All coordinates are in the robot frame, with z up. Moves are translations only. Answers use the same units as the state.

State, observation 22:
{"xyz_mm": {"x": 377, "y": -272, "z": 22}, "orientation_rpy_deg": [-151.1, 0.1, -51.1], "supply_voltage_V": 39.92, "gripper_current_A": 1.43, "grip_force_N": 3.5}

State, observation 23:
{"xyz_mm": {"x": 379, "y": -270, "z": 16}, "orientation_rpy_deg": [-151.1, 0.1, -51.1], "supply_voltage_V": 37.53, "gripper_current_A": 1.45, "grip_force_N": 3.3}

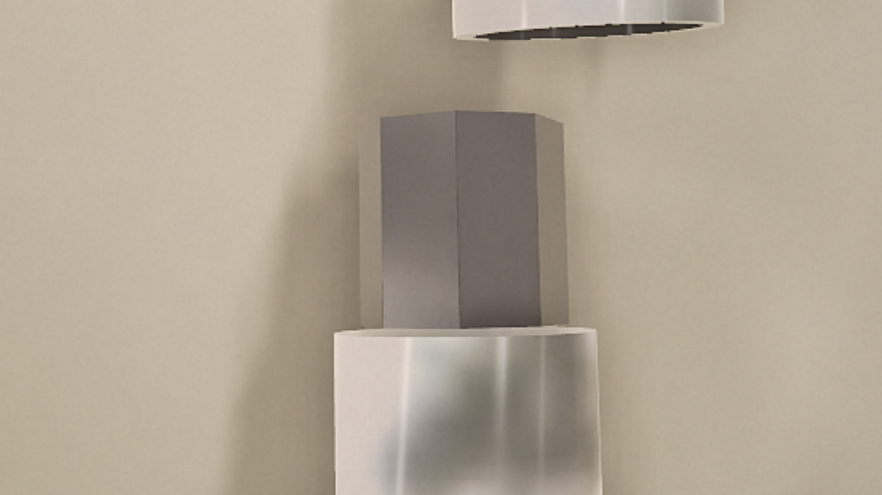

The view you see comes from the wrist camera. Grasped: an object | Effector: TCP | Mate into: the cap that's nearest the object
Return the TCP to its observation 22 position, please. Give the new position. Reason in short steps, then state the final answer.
Now at {"x": 379, "y": -270, "z": 16}
Move by {"x": -2, "y": -2, "z": 6}
x: 379 - 2 = 377
y: -270 - 2 = -272
z: 16 + 6 = 22
Answer: {"x": 377, "y": -272, "z": 22}
